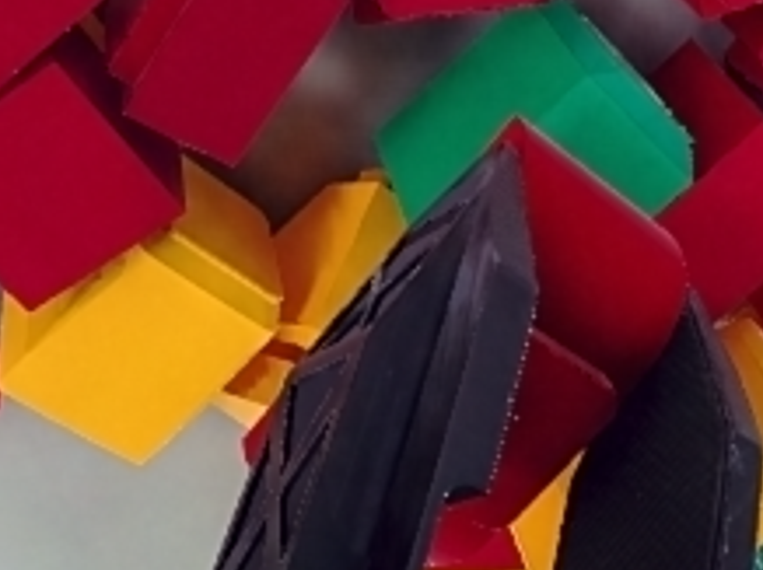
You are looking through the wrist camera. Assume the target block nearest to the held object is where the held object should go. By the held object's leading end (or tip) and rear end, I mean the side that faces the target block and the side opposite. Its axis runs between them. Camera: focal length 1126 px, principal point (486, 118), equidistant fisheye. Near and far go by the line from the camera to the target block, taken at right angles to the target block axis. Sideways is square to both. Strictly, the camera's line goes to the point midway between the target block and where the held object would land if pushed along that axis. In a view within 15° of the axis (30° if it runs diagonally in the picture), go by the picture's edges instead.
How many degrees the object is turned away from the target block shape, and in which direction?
6° counterclockwise

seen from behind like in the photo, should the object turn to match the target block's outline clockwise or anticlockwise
clockwise

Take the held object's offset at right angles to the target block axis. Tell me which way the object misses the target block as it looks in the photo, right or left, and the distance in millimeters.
Left, 24 millimeters

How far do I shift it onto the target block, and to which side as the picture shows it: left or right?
24 mm to the right

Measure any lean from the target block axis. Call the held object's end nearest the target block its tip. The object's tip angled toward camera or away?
away
